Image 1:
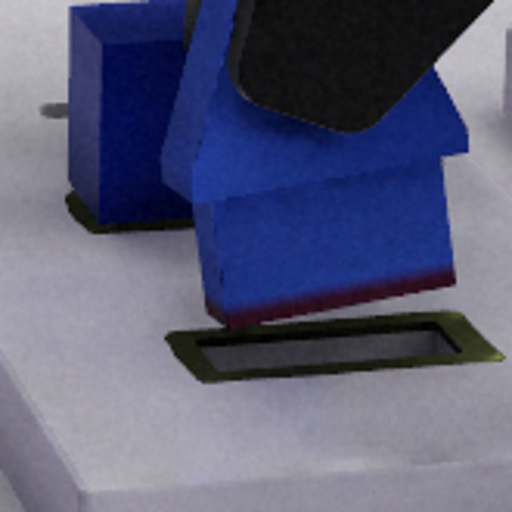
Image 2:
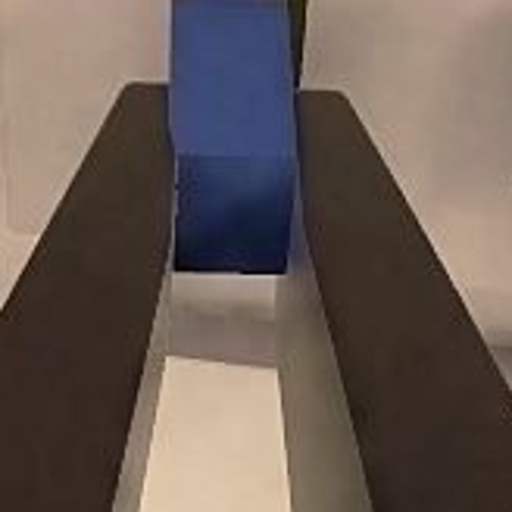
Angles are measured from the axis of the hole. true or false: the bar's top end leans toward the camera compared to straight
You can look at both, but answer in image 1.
false
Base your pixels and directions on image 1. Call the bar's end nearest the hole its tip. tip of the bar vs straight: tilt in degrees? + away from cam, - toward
-5°
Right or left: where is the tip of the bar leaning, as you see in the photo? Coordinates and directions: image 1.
right
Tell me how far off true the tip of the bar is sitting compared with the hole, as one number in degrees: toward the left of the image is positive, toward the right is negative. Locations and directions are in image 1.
-8°
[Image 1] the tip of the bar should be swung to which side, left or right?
left
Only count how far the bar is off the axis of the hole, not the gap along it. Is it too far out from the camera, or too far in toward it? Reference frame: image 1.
Too far in toward the camera, 1.8 mm.
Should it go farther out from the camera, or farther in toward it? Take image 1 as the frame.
Farther out from the camera, 1.8 mm.
